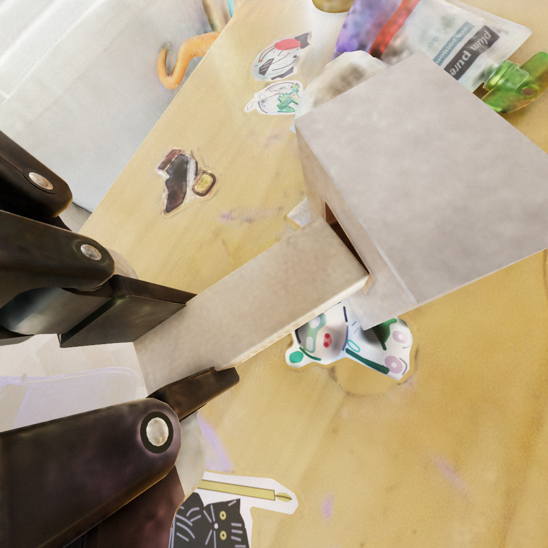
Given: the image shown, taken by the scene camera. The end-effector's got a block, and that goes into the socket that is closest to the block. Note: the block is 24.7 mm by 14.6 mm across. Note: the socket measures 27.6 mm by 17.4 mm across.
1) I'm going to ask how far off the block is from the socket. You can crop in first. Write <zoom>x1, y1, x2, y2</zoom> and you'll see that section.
<zoom>140, 100, 480, 440</zoom>
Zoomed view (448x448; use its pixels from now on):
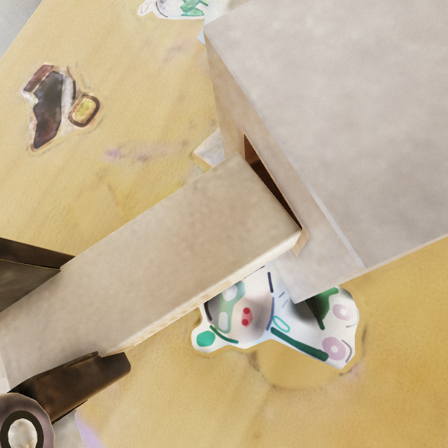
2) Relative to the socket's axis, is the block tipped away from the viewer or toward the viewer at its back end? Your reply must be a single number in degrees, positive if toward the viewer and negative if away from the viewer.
+2
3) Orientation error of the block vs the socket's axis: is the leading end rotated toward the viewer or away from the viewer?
Away
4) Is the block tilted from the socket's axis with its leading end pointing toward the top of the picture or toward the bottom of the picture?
Up
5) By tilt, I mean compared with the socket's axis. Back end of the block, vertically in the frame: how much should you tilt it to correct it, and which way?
7°, up
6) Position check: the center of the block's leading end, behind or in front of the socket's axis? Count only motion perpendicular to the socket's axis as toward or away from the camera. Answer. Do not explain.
In front
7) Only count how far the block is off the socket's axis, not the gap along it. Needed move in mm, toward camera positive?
-2.0 mm
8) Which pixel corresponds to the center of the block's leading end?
[267, 199]
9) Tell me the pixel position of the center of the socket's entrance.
[269, 192]
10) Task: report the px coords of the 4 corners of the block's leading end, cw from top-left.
[237, 149], [303, 231], [295, 246], [240, 176]
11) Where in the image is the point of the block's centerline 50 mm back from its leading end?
[101, 305]
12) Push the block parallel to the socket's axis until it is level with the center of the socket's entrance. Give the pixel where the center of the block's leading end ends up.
[273, 196]
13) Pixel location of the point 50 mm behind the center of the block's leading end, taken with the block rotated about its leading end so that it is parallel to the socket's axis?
[92, 282]
